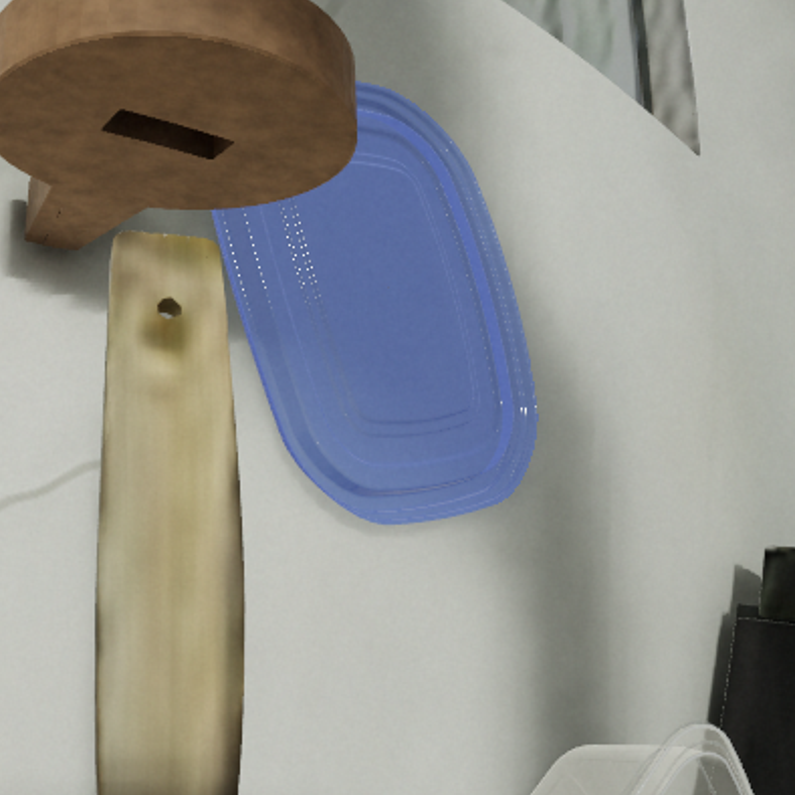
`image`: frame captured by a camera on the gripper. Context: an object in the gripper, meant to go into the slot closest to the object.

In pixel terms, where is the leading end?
(165, 240)
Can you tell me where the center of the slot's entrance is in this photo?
(168, 135)
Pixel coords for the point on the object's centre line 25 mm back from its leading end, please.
(163, 338)
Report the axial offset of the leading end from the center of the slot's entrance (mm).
30.2
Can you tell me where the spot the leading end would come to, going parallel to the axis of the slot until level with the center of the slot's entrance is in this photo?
(170, 124)
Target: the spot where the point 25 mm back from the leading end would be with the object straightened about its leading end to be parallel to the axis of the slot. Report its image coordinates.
(160, 348)
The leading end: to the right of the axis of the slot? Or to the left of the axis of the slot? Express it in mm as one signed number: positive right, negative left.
0.4
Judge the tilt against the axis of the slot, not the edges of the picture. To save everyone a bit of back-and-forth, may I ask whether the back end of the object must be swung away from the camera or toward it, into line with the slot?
Away
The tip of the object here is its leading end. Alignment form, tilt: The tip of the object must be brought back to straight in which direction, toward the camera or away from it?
The tip must be brought back 11.0° toward the camera.
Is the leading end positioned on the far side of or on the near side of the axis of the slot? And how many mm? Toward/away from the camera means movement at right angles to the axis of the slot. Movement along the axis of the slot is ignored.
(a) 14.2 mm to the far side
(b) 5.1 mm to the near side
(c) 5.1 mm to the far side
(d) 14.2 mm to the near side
b
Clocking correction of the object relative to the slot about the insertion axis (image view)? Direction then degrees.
CW 16.9 deg
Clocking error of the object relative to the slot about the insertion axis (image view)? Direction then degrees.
CCW 16.9 deg
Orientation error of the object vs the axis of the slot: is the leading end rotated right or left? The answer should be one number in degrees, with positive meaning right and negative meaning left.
-1.3
